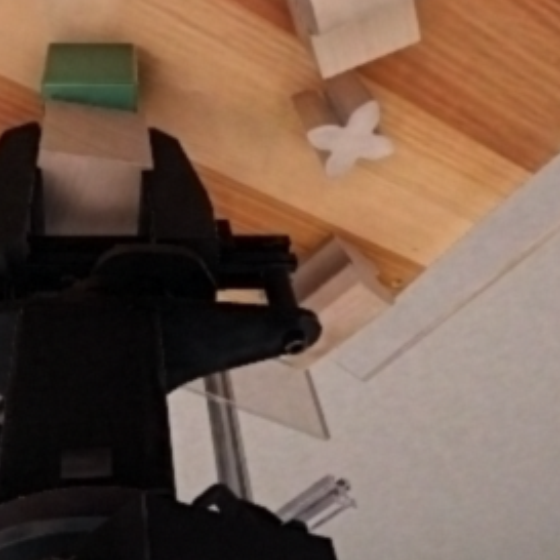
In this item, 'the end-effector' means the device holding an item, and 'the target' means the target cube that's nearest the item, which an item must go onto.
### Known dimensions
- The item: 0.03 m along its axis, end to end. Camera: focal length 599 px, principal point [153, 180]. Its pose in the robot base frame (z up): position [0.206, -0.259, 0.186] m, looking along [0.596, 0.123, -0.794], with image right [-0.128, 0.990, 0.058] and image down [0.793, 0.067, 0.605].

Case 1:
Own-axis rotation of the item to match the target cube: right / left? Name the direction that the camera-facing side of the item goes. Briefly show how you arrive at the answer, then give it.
Across its leading end, its midline runs from [41, 139] to [137, 152]
Matched to the target cube, that would run from [41, 146] to [137, 145]
So it's rolled about 10° right
=> left
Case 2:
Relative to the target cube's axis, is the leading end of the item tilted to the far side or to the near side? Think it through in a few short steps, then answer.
If it were straight, the item would be seen about 34° from end-on
It's seen about 32° from end-on
Its back end leans 34 - 32 = 2° to the near side, so its leading end points to the far side
=> far side
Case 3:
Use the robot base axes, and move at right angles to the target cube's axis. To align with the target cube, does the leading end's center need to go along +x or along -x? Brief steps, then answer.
Move right ≈ -0.2 mm, along [-0.02, 1.00, 0.00]
Move to the far side ≈ -6.2 mm, along [1.00, 0.02, 0.00]
x: -0.2 × -0.02 + -6.2 × 1.0 = -6.2 mm
=> -x
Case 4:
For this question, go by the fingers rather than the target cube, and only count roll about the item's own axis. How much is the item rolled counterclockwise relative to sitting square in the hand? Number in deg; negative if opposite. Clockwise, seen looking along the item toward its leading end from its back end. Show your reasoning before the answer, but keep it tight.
Across its leading end, its midline runs from [41, 139] to [137, 152]
Square in the fingers, that would run from [41, 145] to [137, 146]
So it's rolled about 8° clockwise
=> -8
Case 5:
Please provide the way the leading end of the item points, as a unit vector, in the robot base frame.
[0.04, -0.01, -1.00]
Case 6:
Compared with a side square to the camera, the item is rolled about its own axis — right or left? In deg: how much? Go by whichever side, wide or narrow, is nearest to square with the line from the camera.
right, 8°
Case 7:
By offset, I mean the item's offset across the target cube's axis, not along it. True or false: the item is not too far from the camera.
False
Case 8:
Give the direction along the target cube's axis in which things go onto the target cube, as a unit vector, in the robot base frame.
[0.00, 0.00, -1.00]
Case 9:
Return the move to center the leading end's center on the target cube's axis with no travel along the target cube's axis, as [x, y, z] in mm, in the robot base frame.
[-6.2, -0.3, 0.0]
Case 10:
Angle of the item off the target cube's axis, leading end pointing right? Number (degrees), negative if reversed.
-1
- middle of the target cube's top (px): [90, 124]
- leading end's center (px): [90, 146]
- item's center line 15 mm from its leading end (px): [89, 173]
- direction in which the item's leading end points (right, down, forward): [-0.08, -0.57, 0.82]
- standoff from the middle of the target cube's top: 2.8 mm
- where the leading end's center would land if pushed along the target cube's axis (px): [90, 141]
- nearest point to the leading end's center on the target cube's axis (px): [90, 129]
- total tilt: 3°
